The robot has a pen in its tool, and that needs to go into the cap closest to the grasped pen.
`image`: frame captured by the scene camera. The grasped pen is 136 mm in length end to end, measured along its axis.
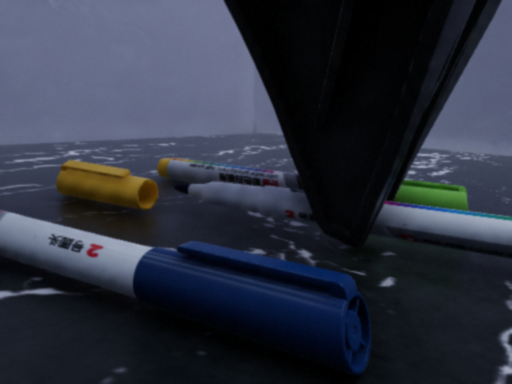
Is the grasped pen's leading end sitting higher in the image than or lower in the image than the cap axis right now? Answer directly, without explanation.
higher
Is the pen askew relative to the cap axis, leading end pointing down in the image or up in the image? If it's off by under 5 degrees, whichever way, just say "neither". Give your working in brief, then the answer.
Leading end at (174, 187)
50 mm back along its center line: (301, 206)
If it were straight, that would be at (301, 209)
The difference has a component of 3.2 px up in the image
At about 3.23 px/mm, that's 3.2 / 3.23 = 1.0 mm
Its back end leans asin(1.0 / 50) = 1° that way, so its leading end points down in the image
=> neither
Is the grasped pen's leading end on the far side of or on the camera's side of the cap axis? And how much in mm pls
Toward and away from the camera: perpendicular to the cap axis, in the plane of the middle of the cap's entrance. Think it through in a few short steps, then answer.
Leading end at (174, 187), cap at (148, 194)
Gap along the axis ≈ 3.2 mm
Pushed straight in, it lands at (167, 185)
Its miss has a component of 17.6 px away from the camera
Scale that way ≈ 1.85 px/mm
Offset = 17.6 / 1.85 = 9.5 mm
=> far side, 9.5 mm
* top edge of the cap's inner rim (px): (150, 181)
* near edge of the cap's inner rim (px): (138, 193)
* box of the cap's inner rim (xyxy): [138, 181, 157, 208]
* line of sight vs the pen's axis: 52 degrees
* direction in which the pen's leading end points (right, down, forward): [-0.87, -0.12, 0.48]
